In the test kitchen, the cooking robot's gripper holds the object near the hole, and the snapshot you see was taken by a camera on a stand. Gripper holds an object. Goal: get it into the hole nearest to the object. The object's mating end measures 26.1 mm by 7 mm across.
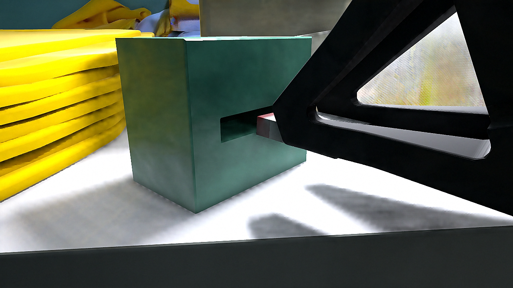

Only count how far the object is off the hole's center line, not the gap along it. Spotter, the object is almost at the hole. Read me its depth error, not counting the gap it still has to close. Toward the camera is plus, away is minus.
-15.6 mm

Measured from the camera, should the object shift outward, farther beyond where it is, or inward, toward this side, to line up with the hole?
Inward

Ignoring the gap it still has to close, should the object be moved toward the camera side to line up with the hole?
Yes

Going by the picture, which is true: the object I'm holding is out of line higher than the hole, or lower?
higher

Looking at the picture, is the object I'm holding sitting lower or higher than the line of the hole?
higher

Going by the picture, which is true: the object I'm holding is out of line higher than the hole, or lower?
higher

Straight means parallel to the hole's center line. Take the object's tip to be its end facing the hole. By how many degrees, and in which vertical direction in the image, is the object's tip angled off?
3° up

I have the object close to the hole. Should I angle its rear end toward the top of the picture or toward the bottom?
Top

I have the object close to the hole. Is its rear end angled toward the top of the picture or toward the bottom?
Bottom
